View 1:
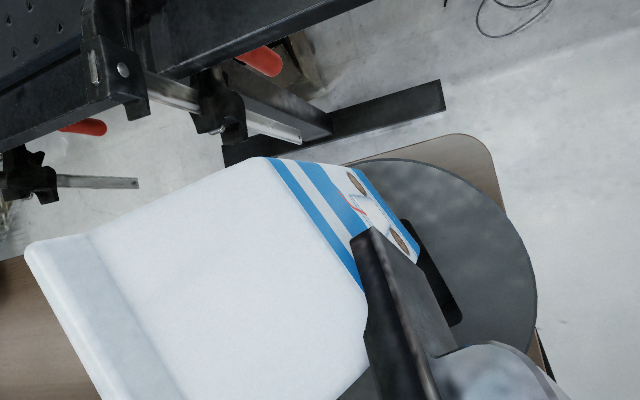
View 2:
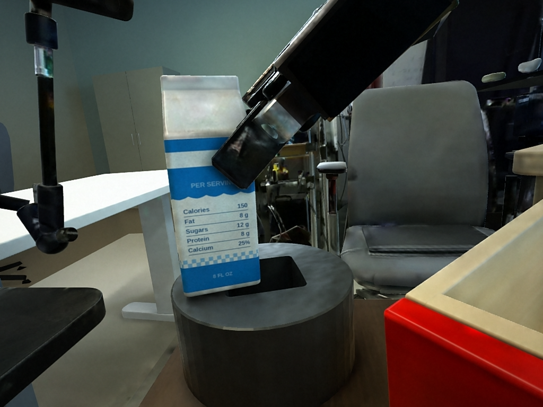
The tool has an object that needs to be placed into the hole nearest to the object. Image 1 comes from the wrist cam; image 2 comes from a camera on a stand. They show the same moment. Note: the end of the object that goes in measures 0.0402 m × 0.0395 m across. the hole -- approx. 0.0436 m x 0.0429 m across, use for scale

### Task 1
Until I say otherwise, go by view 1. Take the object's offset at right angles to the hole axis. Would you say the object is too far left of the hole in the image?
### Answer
Yes
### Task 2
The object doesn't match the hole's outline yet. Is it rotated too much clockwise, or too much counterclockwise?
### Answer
It's rotated too much counterclockwise.
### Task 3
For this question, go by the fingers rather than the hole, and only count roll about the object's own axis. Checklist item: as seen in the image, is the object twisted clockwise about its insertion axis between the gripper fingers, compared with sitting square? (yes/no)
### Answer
No
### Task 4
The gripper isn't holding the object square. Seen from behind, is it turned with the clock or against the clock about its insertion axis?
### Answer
It's turned against the clock.
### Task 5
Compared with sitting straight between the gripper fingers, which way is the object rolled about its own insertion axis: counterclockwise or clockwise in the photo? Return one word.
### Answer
counterclockwise
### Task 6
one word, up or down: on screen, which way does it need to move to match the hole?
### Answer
down
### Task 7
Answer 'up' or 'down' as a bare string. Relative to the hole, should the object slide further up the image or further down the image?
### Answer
down
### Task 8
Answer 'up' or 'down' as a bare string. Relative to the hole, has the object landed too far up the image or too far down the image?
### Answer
up
